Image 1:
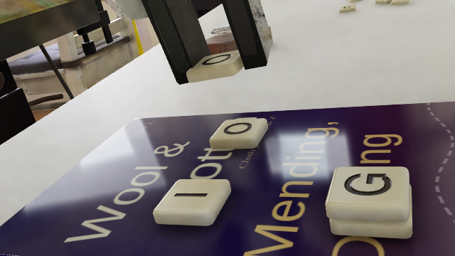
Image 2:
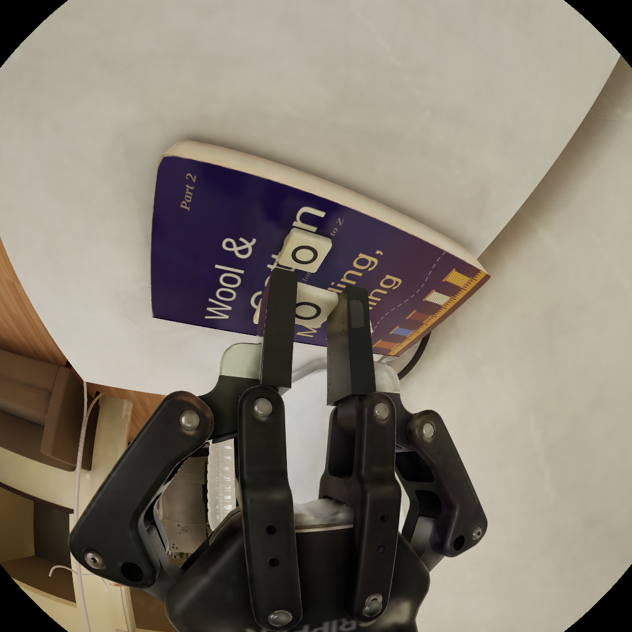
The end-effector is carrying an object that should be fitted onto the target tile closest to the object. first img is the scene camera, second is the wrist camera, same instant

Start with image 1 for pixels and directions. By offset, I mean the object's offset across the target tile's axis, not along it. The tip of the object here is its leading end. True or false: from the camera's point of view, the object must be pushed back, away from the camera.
True
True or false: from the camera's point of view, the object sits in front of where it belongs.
True
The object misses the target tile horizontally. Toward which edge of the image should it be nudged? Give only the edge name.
right
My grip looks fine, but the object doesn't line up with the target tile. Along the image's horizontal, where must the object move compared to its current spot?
To the right of it.
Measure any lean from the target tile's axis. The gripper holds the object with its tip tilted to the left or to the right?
The tip is tilted to the right.
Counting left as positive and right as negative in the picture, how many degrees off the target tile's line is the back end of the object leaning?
4°
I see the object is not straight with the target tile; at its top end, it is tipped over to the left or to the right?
It is tipped to the left.
